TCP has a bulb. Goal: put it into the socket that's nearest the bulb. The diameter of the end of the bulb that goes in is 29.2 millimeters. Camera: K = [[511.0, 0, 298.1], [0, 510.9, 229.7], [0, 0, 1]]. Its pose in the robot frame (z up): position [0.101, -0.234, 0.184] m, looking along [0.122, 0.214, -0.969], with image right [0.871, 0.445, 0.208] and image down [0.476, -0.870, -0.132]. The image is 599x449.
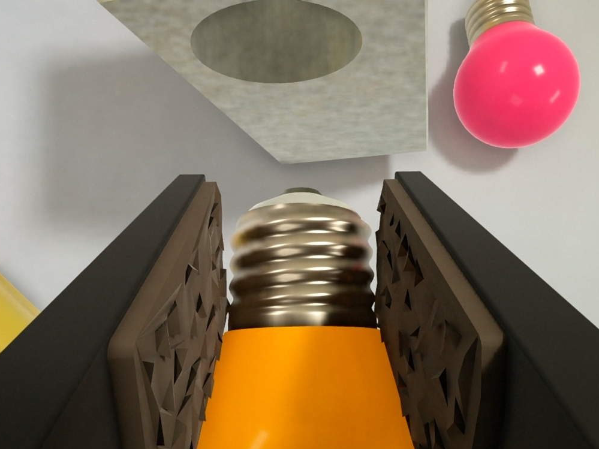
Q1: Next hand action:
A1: Swing the bulb's rear end 8° farther from the camera, pivoting on its leading end. Shift the bulb 3.7 mm left and 6.1 mm farther from the camera. Then push it straight in.

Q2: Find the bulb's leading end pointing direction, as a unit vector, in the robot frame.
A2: [-0.44, 0.89, -0.13]

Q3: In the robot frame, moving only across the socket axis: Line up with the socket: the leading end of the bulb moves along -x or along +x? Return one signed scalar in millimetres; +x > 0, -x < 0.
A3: -2.1

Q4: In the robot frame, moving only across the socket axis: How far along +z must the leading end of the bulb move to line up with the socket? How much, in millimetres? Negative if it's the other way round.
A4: -6.7

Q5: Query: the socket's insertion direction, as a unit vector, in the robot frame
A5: [-0.48, 0.88, 0.00]

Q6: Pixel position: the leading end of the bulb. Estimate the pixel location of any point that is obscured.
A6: (300, 190)

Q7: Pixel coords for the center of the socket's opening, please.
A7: (276, 48)

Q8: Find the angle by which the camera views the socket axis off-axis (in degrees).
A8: 63°

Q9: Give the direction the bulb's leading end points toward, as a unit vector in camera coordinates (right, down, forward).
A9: [-0.01, -0.97, 0.26]

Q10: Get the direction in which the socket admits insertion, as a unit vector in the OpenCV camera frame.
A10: [-0.03, -0.99, 0.13]

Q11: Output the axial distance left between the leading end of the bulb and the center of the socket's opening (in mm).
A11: 30.3 mm

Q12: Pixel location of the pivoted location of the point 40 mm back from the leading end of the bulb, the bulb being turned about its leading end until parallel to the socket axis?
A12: (307, 421)

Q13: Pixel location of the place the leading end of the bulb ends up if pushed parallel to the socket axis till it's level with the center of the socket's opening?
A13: (295, 32)

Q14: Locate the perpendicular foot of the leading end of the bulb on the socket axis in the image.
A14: (280, 197)

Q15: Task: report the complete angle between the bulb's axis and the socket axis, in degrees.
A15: 8°
